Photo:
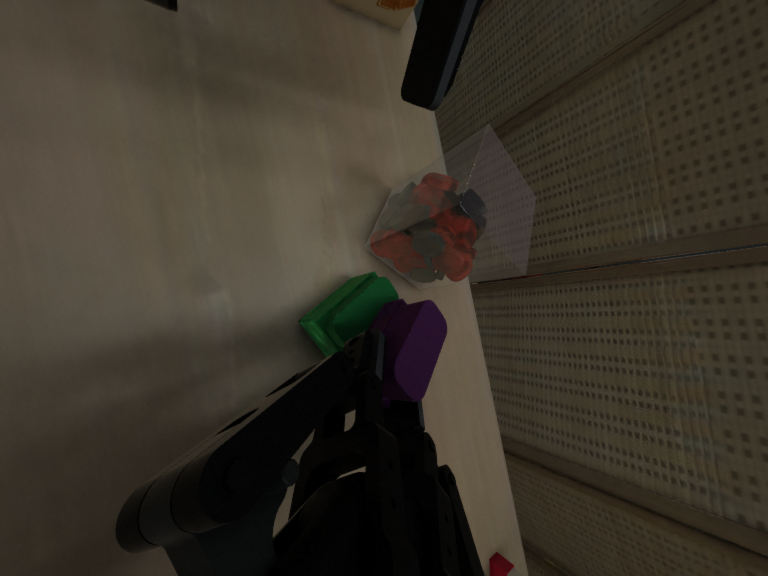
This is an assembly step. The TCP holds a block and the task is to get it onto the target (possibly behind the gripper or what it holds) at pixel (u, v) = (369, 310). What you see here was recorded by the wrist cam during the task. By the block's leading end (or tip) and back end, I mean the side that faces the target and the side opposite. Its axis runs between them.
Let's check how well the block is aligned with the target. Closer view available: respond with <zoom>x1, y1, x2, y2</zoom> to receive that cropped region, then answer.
<zoom>240, 240, 540, 540</zoom>
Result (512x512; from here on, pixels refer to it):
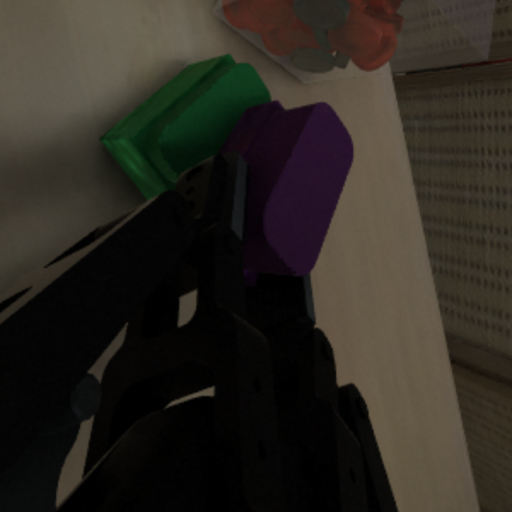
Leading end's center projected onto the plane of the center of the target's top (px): (223, 184)
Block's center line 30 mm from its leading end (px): (294, 181)
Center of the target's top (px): (220, 120)
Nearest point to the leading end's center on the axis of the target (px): (232, 119)
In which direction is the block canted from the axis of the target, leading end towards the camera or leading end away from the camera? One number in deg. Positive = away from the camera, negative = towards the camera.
-9
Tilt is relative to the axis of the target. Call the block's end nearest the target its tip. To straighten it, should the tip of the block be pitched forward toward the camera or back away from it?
The tip should be pitched back away from the camera.
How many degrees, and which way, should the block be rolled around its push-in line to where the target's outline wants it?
5° clockwise.
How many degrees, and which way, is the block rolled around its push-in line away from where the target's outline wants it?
5° counterclockwise.
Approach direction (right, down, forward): [-0.59, 0.10, 0.80]
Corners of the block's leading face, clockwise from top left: (247, 106), (284, 155), (218, 284), (165, 229)
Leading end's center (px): (234, 186)
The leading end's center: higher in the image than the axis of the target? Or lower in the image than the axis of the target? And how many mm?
Lower, 26.2 mm
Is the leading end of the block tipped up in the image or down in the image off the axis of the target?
Down
